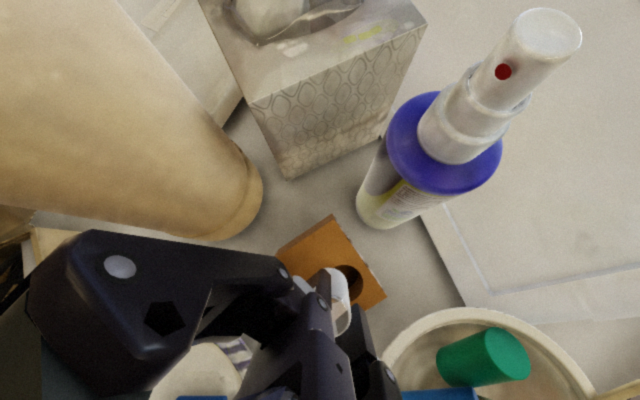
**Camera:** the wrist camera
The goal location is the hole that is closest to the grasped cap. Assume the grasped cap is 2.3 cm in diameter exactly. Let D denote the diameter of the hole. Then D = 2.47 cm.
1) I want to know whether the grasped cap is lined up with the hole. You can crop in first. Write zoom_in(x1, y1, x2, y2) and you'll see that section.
zoom_in(290, 240, 410, 360)
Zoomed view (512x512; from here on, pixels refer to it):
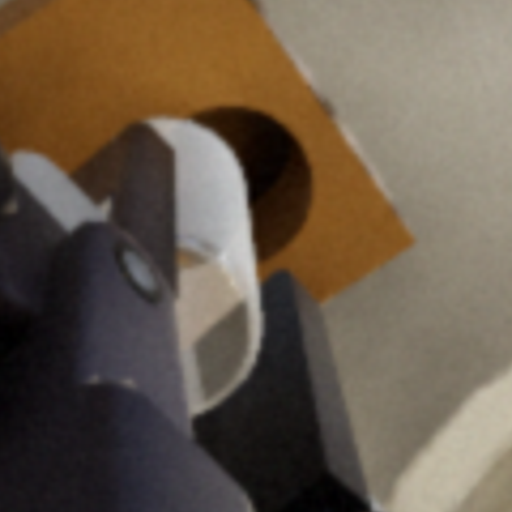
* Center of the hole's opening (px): [229, 187]
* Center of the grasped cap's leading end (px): [166, 195]
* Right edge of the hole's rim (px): [312, 176]
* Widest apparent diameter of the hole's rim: 167 px
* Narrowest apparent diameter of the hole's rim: 161 px
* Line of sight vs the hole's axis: 24°
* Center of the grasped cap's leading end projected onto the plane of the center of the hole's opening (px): [166, 188]
